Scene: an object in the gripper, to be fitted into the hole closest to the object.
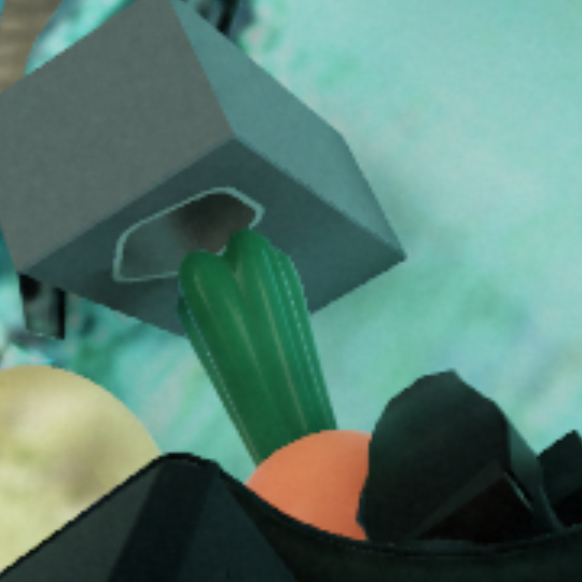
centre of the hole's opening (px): (185, 237)
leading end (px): (223, 260)
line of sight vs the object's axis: 57°
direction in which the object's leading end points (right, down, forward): [-0.33, -0.67, 0.67]
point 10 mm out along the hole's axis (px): (212, 298)
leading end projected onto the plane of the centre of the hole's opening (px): (207, 226)
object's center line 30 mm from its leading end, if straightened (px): (312, 461)

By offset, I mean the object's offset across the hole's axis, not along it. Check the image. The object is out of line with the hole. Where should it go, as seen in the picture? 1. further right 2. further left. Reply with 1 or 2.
2

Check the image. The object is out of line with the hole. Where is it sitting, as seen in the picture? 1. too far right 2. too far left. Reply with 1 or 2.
1

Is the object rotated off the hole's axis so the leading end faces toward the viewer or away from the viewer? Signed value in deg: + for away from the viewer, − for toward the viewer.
10

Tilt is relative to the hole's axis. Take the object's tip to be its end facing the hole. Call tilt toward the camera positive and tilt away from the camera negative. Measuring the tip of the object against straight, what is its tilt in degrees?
-10°

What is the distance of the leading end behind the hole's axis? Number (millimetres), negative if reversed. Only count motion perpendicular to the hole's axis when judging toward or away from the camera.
0
